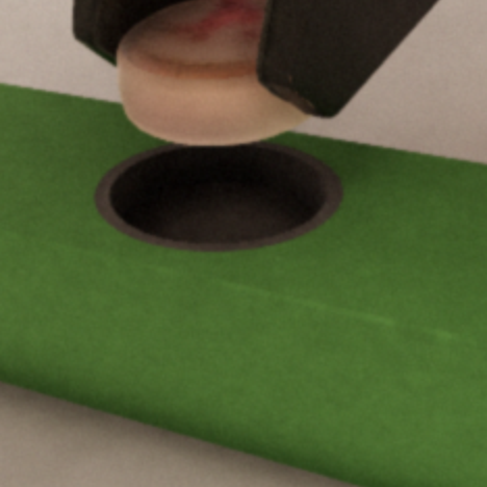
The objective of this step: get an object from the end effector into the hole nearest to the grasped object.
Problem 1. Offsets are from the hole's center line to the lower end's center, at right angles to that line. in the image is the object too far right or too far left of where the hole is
too far right
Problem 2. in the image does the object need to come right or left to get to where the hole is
left
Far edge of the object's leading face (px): (224, 60)
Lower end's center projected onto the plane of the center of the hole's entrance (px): (225, 185)
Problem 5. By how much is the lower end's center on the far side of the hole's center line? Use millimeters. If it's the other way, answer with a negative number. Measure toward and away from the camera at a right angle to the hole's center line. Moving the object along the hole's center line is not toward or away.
1
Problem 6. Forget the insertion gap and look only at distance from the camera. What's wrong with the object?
Too far from the camera.
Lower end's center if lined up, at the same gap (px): (216, 108)
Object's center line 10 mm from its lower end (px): (220, 31)
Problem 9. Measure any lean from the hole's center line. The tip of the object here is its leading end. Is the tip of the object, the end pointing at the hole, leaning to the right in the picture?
Yes
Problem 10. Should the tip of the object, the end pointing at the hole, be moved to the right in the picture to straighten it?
No
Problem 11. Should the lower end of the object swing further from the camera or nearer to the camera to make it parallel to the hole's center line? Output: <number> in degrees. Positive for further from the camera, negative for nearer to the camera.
-2
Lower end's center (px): (225, 103)
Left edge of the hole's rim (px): (109, 193)
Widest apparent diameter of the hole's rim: 218 px
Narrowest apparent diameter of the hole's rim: 100 px
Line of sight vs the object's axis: 64°
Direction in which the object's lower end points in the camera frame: [0.15, 0.82, 0.55]
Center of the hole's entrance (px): (216, 191)
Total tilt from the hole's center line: 4°
